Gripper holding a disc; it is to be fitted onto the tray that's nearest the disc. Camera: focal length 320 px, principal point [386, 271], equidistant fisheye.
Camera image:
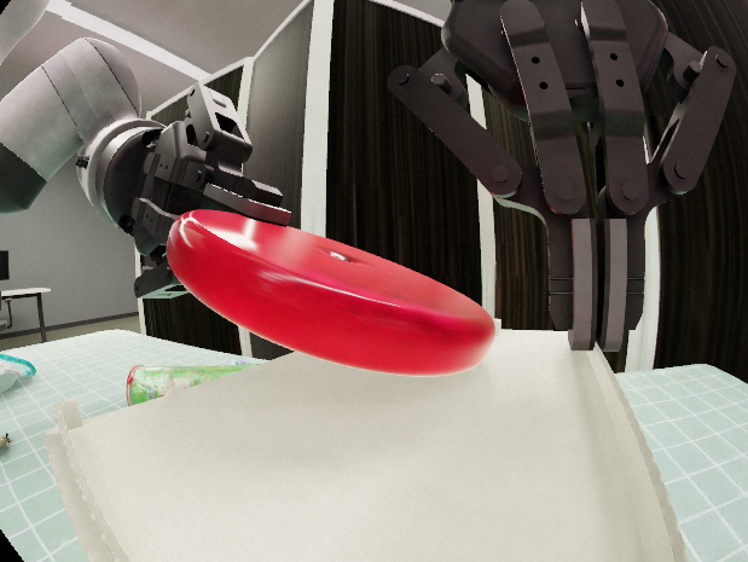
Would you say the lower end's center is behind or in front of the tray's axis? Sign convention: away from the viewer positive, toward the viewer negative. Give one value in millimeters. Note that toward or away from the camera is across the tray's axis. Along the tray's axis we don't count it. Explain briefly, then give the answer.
Lower end at [329, 293], tray at [409, 389]
Gap along the axis ≈ 21.5 mm
Pushed straight on, it lands at [333, 361]
Its miss has a component of 30.6 px away from the viewer
Scale that way ≈ 1.25 px/mm
Offset = 30.6 / 1.25 = 24.5 mm
=> +24.5
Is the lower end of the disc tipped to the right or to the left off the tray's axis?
left
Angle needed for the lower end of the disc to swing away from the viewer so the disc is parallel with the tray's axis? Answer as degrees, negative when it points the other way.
-6
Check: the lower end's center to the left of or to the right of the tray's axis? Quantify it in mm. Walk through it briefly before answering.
Lower end at [329, 293], tray at [409, 389]
Gap along the axis ≈ 21.5 mm
Pushed straight on, it lands at [333, 361]
Its miss has a component of 74.3 px to the left
Scale that way ≈ 3.61 px/mm
Offset = 74.3 / 3.61 = 20.6 mm
=> 20.6 mm left
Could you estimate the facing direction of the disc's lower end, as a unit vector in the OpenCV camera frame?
[-0.34, 0.93, 0.12]
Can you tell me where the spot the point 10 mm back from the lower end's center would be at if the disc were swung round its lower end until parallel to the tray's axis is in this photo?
[328, 260]
